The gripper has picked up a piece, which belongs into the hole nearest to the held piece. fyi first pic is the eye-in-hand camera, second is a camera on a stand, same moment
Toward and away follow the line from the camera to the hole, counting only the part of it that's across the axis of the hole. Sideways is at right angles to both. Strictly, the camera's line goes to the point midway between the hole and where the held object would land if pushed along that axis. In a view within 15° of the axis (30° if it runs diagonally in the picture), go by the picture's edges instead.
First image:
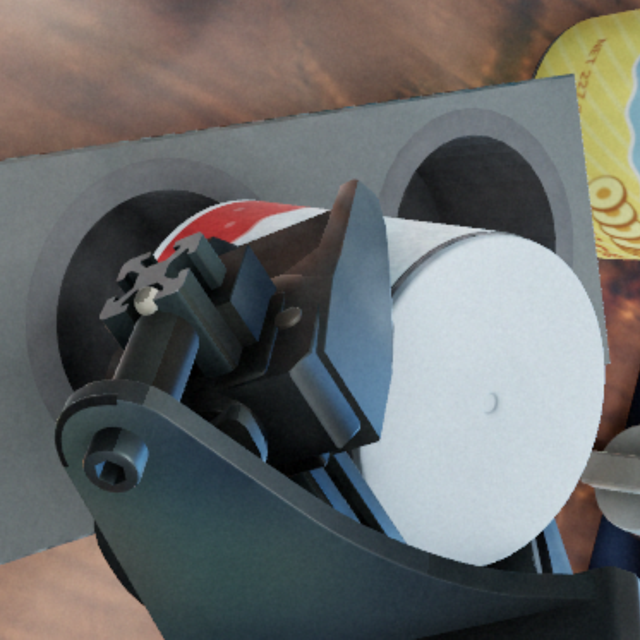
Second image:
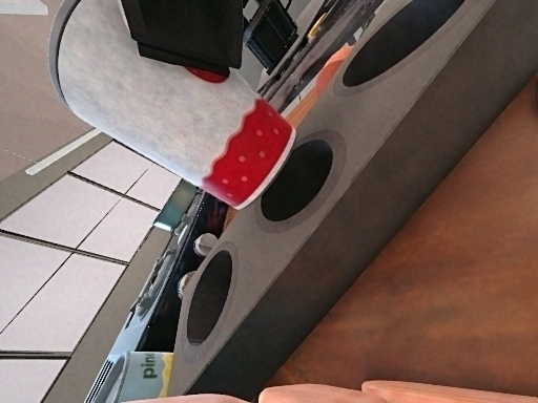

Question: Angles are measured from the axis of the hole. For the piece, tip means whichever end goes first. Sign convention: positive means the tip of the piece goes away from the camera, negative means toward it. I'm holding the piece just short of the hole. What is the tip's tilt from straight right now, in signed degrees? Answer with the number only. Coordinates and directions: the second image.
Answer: -6
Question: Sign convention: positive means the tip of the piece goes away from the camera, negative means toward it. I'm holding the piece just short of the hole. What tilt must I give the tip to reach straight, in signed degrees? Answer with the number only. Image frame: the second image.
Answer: 6
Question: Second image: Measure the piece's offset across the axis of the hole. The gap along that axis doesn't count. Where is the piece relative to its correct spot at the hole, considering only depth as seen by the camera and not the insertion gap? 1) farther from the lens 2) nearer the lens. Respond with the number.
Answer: 1
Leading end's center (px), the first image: (236, 328)
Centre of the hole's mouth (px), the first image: (173, 318)
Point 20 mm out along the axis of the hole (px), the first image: (235, 324)
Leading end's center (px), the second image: (263, 169)
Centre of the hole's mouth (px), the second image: (290, 179)
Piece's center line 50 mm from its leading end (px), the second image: (152, 86)
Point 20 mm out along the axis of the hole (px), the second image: (258, 154)
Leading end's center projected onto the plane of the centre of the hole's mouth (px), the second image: (283, 184)
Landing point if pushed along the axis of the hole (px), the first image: (194, 323)
